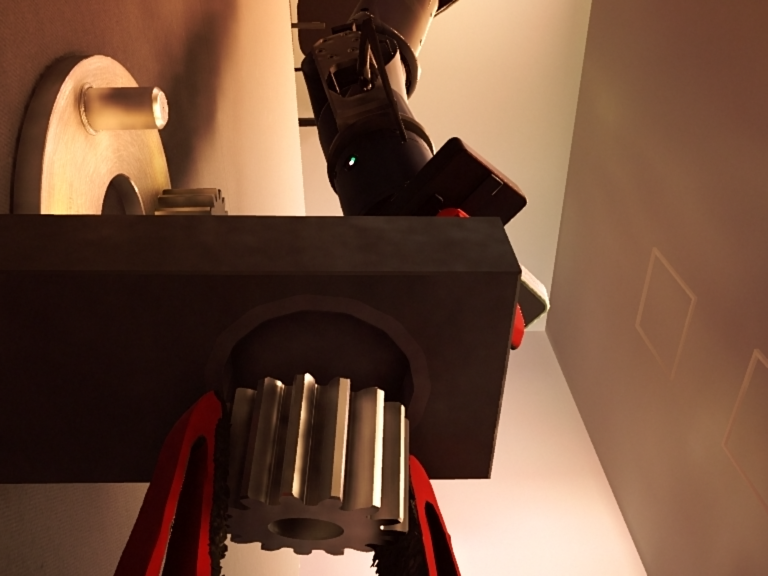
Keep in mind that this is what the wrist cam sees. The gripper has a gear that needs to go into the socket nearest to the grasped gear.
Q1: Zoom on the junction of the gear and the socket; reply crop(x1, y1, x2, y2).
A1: crop(100, 186, 490, 576)
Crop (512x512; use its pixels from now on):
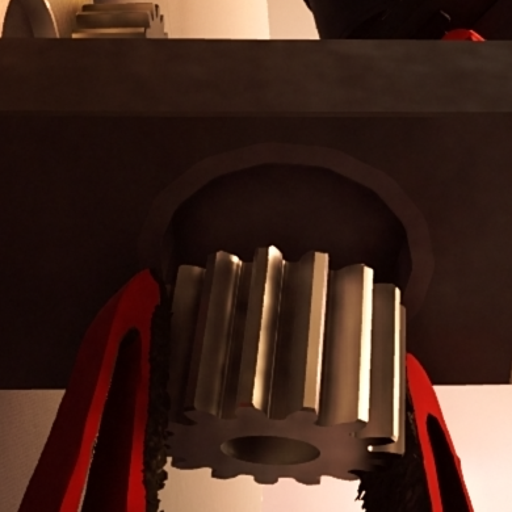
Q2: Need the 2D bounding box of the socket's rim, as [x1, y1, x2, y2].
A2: [159, 162, 412, 355]
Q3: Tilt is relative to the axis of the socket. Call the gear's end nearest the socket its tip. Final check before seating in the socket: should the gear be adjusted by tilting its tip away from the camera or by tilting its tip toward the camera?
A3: It should be adjusted by tilting its tip 22° away from the camera.
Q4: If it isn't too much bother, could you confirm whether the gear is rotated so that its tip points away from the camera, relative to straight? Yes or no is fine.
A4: No
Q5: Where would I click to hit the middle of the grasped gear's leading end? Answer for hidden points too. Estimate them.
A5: (284, 303)
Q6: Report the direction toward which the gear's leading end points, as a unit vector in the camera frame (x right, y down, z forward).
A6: [0.03, -0.81, 0.59]
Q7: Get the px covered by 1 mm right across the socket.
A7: 5.4
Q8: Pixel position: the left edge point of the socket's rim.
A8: (159, 258)
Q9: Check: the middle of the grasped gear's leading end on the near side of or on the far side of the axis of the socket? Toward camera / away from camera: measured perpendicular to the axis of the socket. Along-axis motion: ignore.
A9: Near side
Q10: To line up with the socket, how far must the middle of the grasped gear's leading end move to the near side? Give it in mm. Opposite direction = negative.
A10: -1
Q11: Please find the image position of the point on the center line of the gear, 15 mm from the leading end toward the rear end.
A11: (276, 387)
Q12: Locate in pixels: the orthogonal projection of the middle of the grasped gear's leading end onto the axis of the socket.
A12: (283, 306)
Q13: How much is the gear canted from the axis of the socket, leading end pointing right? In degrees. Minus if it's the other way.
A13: 1
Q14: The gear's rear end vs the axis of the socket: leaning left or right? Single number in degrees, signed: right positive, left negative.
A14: -1
